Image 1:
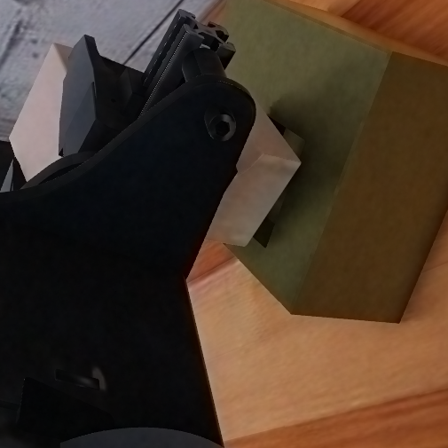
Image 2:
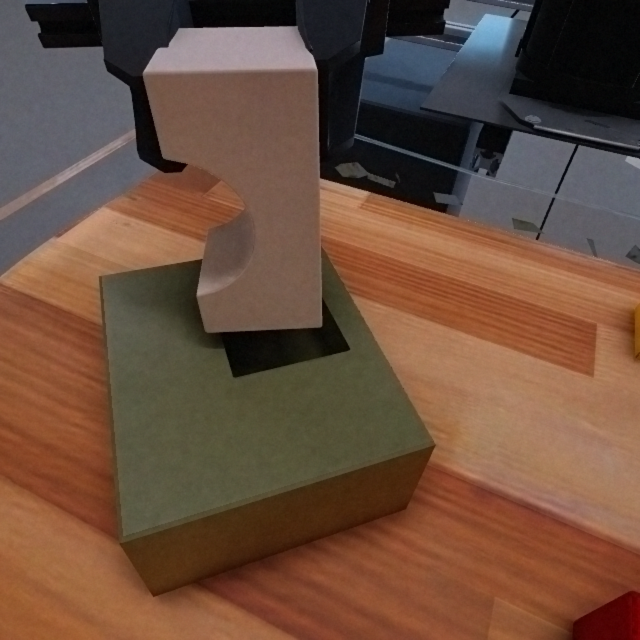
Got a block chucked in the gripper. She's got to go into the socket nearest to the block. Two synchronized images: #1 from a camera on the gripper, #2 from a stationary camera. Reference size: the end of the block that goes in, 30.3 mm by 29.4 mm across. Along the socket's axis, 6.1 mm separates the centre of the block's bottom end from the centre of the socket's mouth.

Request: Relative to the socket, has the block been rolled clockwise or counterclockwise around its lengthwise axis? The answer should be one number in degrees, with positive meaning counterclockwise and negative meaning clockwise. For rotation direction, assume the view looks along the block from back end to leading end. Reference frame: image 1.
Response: -15.7
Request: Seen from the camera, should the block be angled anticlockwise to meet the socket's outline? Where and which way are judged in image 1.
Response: Yes
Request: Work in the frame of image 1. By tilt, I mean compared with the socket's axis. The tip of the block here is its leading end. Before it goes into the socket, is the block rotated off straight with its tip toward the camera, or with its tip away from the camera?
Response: It's rotated with its tip away from the camera.
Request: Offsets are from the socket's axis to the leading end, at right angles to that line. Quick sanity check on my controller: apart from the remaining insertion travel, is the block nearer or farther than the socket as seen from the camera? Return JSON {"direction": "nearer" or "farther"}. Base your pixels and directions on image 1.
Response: {"direction": "nearer"}
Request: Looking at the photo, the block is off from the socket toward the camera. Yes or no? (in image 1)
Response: Yes
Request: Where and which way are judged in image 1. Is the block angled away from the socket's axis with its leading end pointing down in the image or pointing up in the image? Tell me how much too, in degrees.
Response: Down, 1.2°
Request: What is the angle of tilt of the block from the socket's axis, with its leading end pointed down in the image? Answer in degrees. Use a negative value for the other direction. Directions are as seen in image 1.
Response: 1.2
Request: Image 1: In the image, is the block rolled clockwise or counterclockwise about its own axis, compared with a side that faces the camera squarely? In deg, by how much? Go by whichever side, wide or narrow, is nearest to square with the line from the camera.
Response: Clockwise, 32.4°
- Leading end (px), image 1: (250, 171)
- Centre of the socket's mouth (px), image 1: (256, 173)
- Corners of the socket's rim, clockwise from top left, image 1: (248, 102), (305, 140), (265, 250), (214, 201)
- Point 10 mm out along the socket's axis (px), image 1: (226, 168)
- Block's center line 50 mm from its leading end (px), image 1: (89, 139)
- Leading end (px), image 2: (264, 294)
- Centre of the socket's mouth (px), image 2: (277, 322)
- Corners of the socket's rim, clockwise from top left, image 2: (209, 296), (312, 276), (350, 350), (233, 378)
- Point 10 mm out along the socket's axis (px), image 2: (277, 296)
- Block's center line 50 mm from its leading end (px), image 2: (246, 113)
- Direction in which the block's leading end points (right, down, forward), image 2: [0.00, 0.73, 0.69]
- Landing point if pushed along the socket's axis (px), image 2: (265, 310)
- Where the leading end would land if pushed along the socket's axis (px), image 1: (268, 174)
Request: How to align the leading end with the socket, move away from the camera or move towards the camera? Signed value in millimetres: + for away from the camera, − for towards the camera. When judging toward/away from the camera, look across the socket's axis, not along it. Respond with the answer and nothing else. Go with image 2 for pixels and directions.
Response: -4.9
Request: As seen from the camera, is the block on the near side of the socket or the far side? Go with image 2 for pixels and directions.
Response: far
